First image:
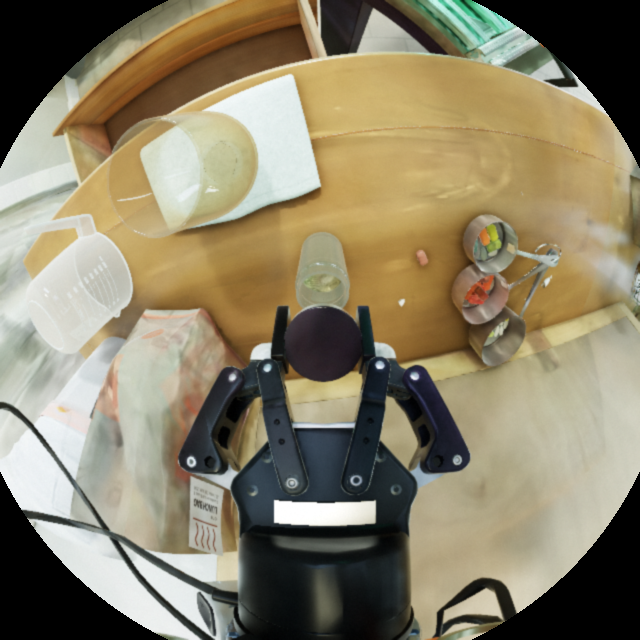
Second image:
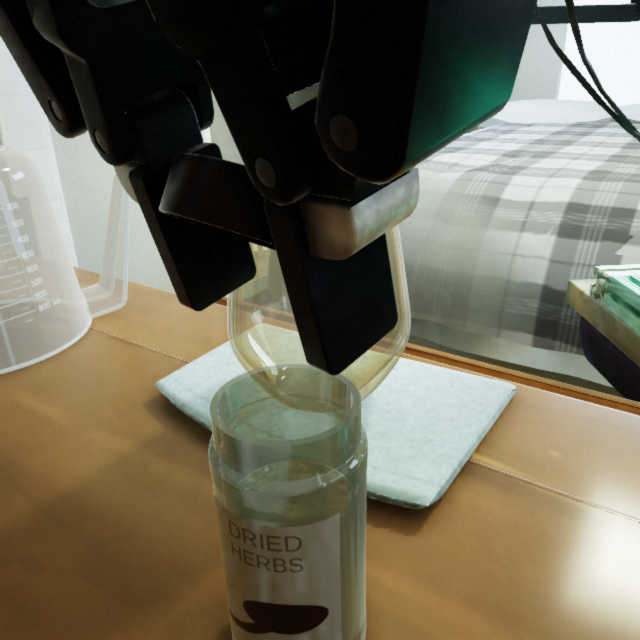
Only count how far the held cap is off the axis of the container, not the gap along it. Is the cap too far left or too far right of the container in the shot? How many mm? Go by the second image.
Left, 4 mm
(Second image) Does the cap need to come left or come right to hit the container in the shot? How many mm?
Right, 4 mm
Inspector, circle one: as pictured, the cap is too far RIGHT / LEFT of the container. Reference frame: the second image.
Left
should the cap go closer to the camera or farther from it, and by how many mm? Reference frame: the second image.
farther from the camera, 3 mm
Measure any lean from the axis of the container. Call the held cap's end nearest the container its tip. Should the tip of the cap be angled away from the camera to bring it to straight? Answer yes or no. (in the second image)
yes
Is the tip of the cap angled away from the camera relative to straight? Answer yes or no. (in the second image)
no
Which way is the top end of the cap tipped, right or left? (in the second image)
It's tipped right.
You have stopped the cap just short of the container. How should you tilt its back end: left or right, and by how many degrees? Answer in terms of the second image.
Left, 21°
